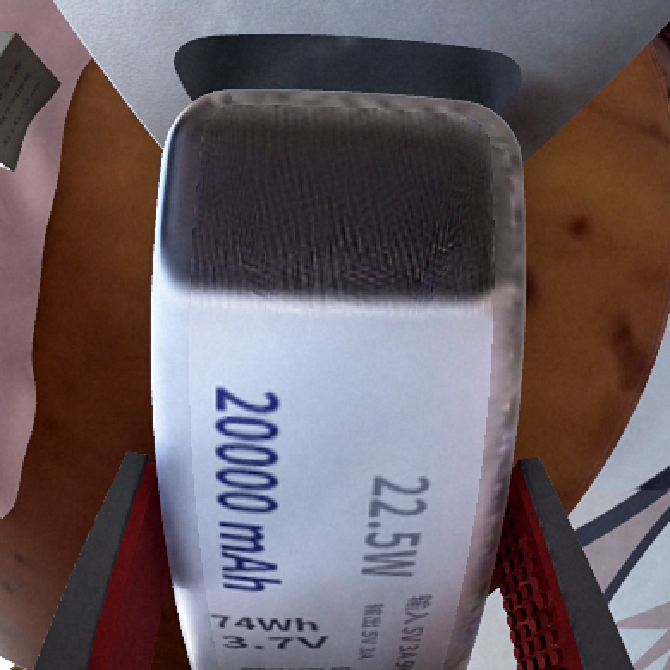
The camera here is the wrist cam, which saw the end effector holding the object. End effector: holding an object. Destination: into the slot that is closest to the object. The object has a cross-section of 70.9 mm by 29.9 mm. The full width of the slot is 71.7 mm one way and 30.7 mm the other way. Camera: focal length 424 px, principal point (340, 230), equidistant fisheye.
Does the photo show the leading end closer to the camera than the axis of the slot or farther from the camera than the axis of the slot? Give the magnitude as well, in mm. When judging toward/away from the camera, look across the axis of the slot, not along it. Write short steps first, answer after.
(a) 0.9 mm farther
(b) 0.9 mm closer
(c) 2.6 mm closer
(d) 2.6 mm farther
Leading end at (345, 108), slot at (348, 83)
Gap along the axis ≈ 4.6 mm
Pushed straight in, it lands at (346, 90)
Its miss has a component of 6.7 px farther from the camera
Scale that way ≈ 2.6 px/mm
Offset = 6.7 / 2.6 = 2.6 mm
Final answer: d
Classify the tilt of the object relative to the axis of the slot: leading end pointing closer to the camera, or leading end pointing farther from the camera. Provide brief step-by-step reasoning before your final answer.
If it were straight, the object would be seen about 59° from end-on
It's seen about 67° from end-on
Its tail end leans 67 - 59 = 8° farther from the camera, so its leading end points closer to the camera
Final answer: Closer
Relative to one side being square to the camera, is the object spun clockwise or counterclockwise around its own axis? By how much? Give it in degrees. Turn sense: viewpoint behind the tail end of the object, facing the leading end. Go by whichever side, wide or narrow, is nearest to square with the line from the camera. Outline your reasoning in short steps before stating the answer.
Across its leading end, its midline runs from (210, 106) to (477, 118)
Square to the camera, that would run from (212, 108) to (479, 116)
So it's rolled about 3° clockwise
Final answer: 3° clockwise
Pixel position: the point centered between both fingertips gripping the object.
(334, 477)
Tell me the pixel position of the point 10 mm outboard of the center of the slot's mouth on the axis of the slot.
(347, 125)
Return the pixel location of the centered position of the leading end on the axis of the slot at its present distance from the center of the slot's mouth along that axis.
(348, 102)
